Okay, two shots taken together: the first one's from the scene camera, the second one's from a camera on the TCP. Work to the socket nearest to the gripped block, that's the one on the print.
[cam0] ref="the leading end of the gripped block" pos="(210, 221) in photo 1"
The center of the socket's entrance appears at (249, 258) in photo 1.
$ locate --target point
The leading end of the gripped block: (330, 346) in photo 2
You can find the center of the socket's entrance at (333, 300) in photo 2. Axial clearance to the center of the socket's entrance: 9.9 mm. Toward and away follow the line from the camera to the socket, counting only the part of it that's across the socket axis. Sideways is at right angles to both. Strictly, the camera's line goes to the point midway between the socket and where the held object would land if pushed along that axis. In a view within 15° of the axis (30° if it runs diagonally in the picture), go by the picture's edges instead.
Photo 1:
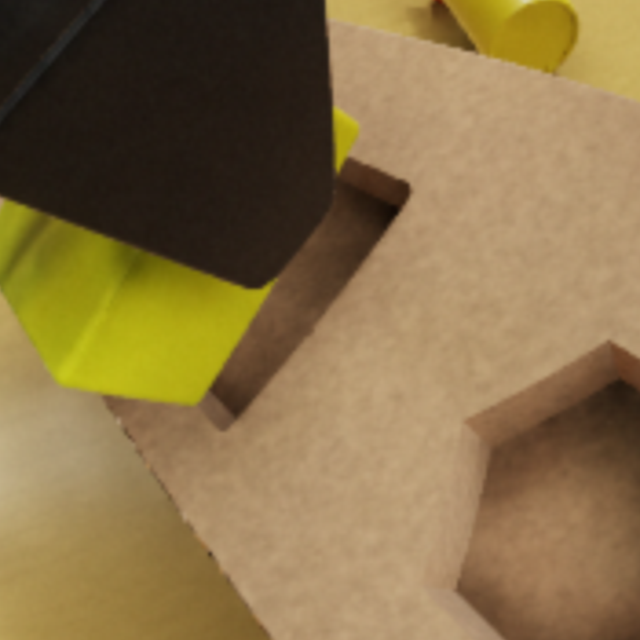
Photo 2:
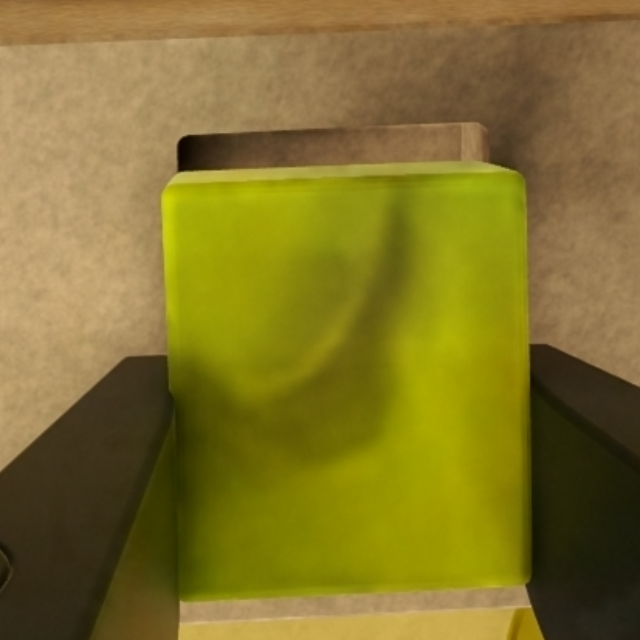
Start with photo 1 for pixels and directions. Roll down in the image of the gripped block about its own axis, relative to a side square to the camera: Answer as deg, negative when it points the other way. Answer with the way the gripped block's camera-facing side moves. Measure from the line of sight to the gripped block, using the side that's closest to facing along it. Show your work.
Across its leading end, its midline runs from (139, 342) to (280, 93)
Square to the camera, that would run from (147, 351) to (268, 89)
So it's rolled about 7° down in the image
Answer: 7

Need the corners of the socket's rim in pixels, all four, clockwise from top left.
(263, 117), (416, 187), (223, 437), (115, 309)

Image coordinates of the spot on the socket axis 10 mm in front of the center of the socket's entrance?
(200, 217)

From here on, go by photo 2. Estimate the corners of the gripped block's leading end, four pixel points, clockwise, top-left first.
(167, 170), (484, 158), (488, 518), (180, 529)

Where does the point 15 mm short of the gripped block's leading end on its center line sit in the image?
(353, 390)

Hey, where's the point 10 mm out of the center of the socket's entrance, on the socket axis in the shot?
(349, 342)

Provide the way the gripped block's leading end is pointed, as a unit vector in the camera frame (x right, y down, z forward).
[0.00, -0.10, 1.00]

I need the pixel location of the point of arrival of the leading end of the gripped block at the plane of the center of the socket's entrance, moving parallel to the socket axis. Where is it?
(315, 304)

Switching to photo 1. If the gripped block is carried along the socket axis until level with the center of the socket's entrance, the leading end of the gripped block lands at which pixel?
(259, 261)

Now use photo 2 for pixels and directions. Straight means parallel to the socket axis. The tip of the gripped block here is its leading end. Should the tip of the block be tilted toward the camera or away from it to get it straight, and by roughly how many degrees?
Toward the camera, 11°
